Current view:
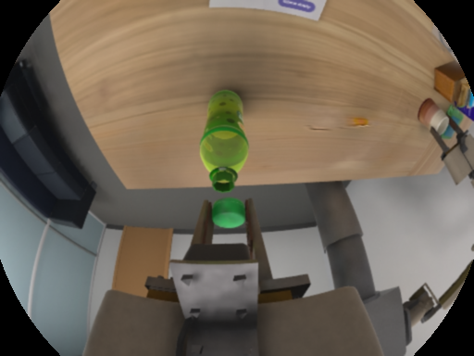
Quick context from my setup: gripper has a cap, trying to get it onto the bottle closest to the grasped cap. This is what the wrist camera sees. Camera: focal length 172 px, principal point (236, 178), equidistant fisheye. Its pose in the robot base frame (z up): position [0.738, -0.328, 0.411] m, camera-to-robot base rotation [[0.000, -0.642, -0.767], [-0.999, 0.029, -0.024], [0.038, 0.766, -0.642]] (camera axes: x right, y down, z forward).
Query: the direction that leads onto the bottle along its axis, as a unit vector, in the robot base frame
[0.00, 0.00, -1.00]
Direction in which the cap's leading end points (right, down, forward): [-0.02, -0.73, 0.69]
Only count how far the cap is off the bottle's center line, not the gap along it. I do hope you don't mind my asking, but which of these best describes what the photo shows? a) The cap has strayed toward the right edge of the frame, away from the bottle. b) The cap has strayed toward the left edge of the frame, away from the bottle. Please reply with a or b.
a
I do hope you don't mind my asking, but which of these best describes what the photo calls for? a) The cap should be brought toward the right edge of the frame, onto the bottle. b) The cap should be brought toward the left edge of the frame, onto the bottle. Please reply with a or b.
b
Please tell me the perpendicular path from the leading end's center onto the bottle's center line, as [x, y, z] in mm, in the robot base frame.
[-10.3, 5.9, 0.0]
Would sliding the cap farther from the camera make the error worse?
No
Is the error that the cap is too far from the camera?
No
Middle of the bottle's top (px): (223, 186)
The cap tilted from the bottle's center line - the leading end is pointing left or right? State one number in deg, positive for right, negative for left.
1
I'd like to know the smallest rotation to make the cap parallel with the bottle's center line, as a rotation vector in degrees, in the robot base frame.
[1, -3, 0]
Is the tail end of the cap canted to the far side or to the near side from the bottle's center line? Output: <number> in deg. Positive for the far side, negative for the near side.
-3
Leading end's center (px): (228, 206)
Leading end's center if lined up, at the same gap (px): (223, 212)
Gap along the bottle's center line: 32 mm
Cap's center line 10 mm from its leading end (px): (228, 216)
